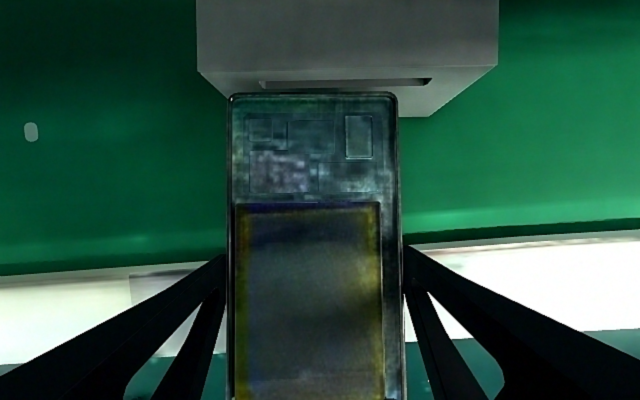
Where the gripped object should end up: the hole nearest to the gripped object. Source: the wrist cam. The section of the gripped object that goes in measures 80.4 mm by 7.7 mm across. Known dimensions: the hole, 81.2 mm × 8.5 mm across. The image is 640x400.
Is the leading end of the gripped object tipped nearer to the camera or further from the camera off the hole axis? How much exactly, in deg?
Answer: 5° further

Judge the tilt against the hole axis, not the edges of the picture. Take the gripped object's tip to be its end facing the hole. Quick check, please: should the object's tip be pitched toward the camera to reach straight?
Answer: Yes

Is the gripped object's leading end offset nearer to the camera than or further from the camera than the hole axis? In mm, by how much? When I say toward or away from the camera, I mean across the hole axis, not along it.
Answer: 0.9 mm nearer

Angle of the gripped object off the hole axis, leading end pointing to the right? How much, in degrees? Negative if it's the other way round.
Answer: -1

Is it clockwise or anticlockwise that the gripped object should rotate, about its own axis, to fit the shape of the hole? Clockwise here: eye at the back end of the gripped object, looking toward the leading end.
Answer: Anticlockwise

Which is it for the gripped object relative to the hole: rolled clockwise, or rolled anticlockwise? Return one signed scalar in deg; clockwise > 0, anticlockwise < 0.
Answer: 3
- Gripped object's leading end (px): (313, 94)
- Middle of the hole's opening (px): (344, 83)
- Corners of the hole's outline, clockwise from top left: (258, 81), (433, 77), (425, 85), (263, 89)
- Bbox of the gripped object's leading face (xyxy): [230, 90, 394, 99]
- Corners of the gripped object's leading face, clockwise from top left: (230, 91), (394, 90), (389, 97), (236, 99)
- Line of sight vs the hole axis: 66°
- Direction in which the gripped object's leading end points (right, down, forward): [-0.01, -1.00, 0.05]
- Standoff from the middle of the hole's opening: 5.4 mm
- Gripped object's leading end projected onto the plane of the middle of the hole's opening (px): (313, 83)
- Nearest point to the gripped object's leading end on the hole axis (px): (344, 94)
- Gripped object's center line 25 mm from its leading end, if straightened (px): (313, 147)
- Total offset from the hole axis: 15.0 mm
